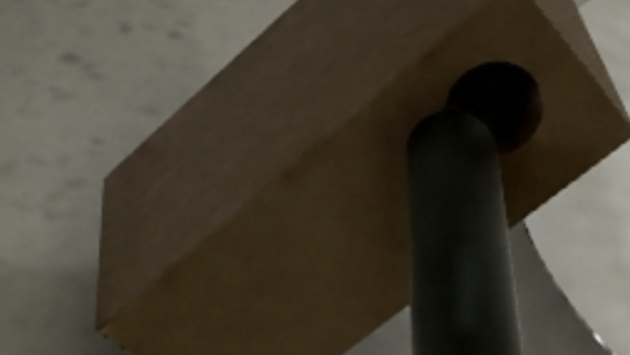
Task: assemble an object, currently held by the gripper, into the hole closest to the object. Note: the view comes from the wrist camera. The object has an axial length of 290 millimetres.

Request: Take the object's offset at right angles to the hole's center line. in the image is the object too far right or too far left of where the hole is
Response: too far left
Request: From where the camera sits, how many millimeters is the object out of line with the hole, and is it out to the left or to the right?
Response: 5.8 mm, to the left
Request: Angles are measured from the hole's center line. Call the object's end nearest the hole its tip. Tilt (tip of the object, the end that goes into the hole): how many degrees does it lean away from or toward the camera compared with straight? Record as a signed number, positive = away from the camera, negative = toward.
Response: 4.6°
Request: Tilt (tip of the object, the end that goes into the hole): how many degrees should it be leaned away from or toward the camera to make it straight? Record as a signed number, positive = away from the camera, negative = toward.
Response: -4.6°
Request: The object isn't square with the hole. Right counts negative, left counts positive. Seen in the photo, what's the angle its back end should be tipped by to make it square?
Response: -5.9°
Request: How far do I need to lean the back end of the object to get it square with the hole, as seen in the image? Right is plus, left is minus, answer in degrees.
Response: 5.9°
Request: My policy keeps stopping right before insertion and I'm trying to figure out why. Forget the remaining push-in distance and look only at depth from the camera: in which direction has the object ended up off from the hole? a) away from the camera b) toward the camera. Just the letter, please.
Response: a
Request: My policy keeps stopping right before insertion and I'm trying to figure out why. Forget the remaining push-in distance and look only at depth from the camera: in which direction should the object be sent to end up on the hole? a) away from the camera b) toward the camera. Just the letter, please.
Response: b
